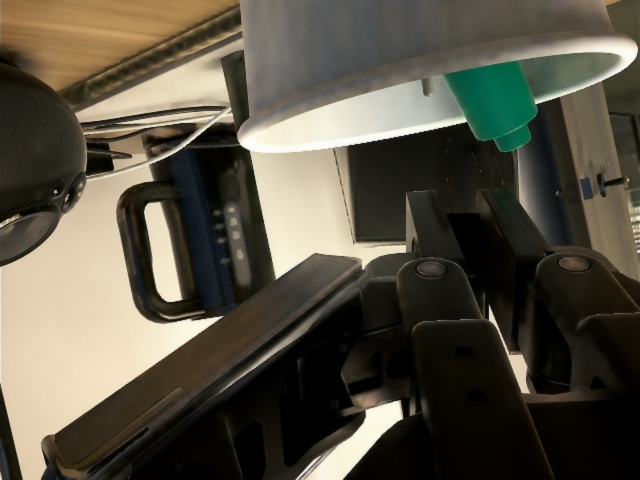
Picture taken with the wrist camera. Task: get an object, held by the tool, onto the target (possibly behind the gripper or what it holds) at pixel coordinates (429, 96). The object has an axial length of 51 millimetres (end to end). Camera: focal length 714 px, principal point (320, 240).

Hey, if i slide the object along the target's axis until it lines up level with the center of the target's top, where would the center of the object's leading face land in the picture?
(430, 94)

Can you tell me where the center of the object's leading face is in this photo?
(455, 213)

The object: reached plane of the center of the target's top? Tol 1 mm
no

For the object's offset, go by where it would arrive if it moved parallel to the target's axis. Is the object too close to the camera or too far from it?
Too close

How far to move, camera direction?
2.7 mm away from the camera.

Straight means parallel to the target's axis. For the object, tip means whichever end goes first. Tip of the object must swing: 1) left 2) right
1

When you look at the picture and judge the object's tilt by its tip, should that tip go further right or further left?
The tip should go further left.

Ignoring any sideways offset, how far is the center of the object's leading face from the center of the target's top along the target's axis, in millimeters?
28.0 mm
